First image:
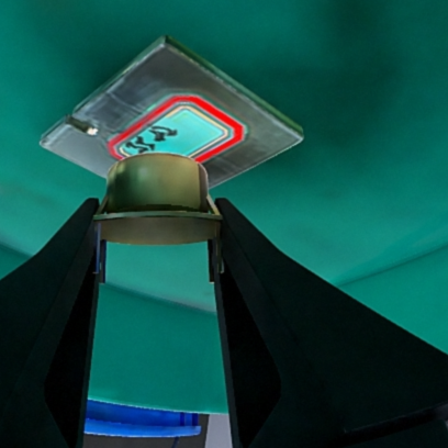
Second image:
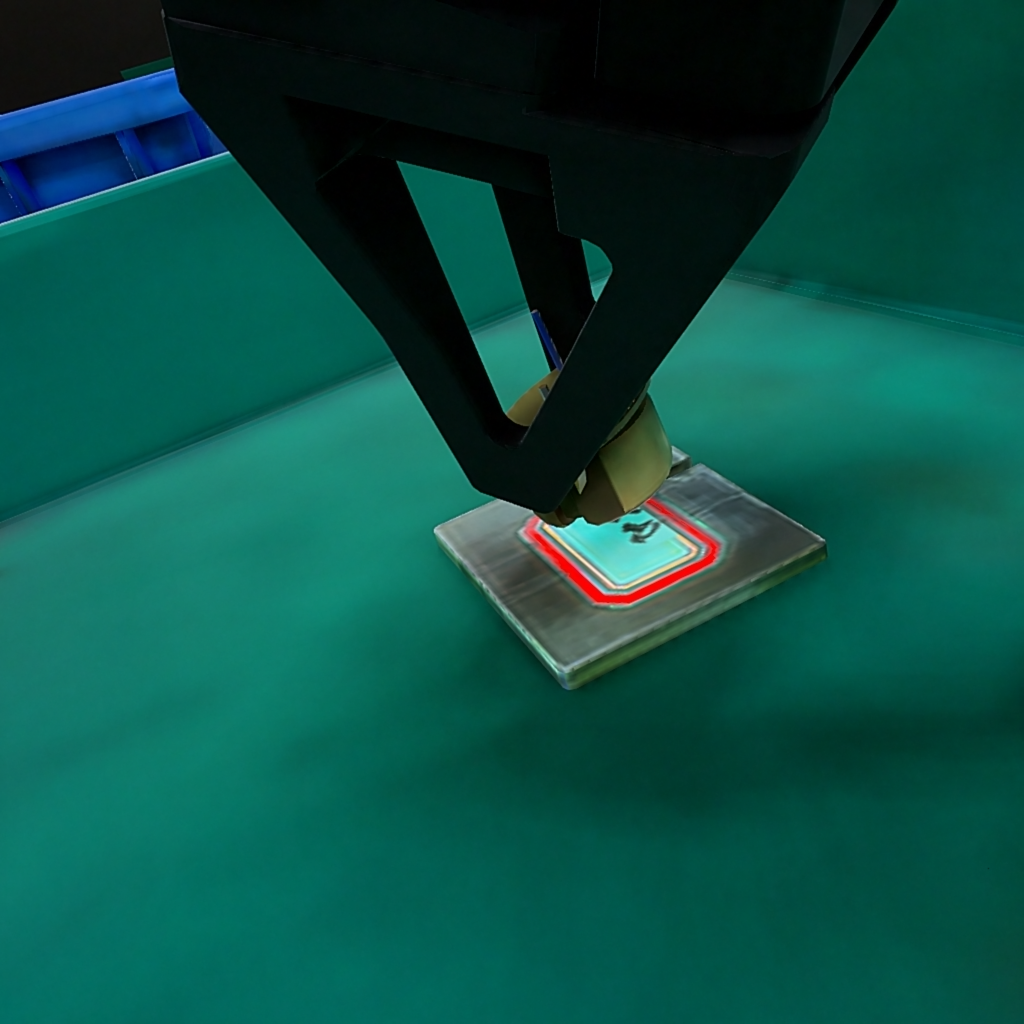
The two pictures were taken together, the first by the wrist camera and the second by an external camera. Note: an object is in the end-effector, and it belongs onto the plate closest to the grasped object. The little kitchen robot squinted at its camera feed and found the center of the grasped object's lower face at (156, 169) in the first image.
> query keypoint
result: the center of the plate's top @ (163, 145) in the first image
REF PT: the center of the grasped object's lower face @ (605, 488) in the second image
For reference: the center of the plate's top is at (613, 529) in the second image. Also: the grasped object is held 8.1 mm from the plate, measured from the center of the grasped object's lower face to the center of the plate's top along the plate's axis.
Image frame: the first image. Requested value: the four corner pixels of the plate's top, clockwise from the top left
(37, 146), (156, 36), (307, 138), (168, 209)
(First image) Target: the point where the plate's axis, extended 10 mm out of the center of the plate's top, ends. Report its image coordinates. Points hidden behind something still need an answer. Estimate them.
(160, 175)
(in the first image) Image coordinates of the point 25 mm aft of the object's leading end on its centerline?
(157, 261)
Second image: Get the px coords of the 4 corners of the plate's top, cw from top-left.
(429, 526), (647, 428), (841, 534), (562, 678)
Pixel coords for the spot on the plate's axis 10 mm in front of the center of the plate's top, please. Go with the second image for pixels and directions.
(602, 482)
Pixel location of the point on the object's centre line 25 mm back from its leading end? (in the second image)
(549, 369)
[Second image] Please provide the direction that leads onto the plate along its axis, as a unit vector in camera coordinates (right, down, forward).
[0.25, 0.84, 0.48]
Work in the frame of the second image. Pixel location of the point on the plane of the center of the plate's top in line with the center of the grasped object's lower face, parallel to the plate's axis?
(614, 526)
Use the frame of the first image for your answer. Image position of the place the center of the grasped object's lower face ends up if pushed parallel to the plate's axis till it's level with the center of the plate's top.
(160, 144)
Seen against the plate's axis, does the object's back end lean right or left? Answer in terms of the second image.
Left
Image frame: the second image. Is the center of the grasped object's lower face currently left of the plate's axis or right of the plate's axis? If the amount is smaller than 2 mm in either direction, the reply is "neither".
neither
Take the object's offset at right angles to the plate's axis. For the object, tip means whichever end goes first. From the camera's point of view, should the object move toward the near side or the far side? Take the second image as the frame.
Toward the near side.
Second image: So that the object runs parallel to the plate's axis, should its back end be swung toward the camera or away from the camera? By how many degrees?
Away, 1.9°
